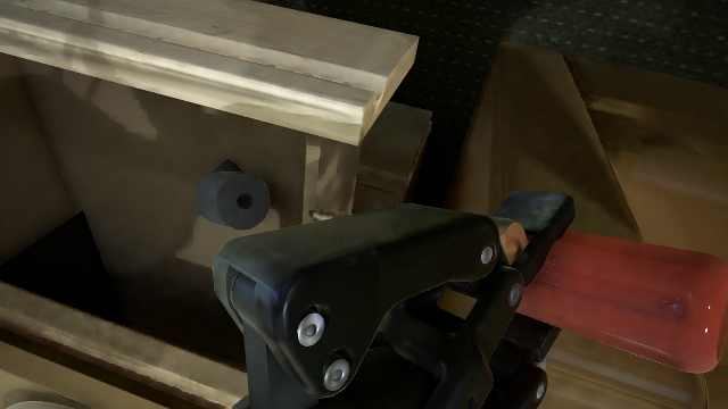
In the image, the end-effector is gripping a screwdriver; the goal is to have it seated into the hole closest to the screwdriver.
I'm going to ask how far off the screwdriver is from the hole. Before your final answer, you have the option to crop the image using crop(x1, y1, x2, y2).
crop(200, 150, 340, 290)
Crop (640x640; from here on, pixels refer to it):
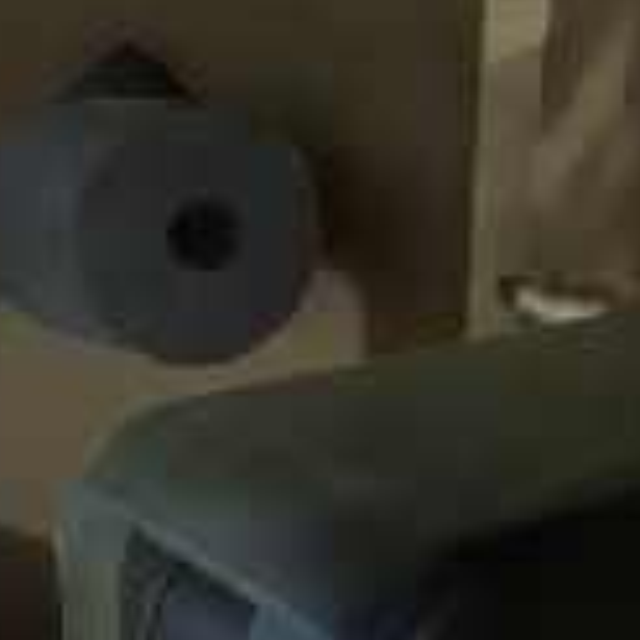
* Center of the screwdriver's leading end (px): [498, 285]
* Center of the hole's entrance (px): [203, 235]
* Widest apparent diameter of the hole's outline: 74 px
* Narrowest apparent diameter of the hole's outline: 69 px
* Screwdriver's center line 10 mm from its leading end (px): [543, 296]
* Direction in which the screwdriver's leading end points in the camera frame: [-0.66, -0.13, 0.74]
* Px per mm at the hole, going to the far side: 5.5
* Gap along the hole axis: 96.1 mm
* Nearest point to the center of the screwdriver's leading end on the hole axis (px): [534, 291]
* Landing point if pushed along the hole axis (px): [172, 230]
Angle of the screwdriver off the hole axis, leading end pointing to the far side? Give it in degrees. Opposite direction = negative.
0
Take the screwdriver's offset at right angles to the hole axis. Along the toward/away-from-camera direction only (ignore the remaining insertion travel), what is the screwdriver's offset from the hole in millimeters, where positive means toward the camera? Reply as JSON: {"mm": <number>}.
{"mm": 5.7}
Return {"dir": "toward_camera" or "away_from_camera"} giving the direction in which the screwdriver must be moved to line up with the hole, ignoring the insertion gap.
{"dir": "away_from_camera"}
